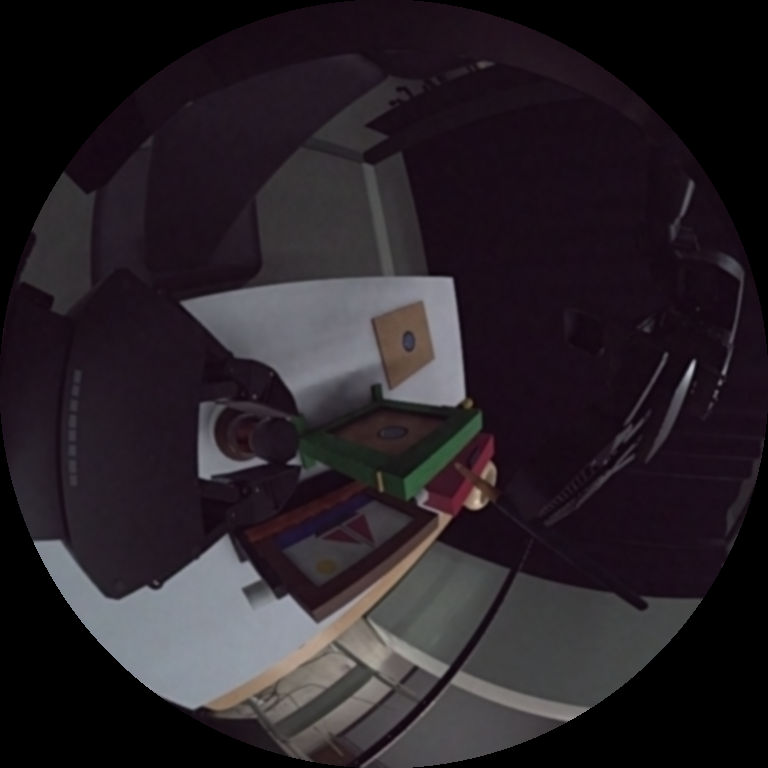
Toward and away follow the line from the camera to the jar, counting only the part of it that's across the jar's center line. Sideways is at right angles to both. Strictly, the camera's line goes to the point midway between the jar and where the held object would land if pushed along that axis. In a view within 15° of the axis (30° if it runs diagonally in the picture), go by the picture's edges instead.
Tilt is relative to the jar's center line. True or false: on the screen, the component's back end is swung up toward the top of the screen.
True

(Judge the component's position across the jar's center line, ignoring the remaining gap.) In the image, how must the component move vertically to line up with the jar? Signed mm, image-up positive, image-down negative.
-1.5 mm

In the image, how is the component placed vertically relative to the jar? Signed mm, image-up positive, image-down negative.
+1.5 mm

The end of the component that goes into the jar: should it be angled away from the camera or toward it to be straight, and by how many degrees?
Away from the camera, 7.9°

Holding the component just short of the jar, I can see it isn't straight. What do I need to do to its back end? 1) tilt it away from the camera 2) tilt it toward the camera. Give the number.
2

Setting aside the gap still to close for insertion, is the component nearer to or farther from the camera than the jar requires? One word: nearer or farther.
farther

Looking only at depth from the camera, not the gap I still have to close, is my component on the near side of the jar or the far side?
It's on the far side.
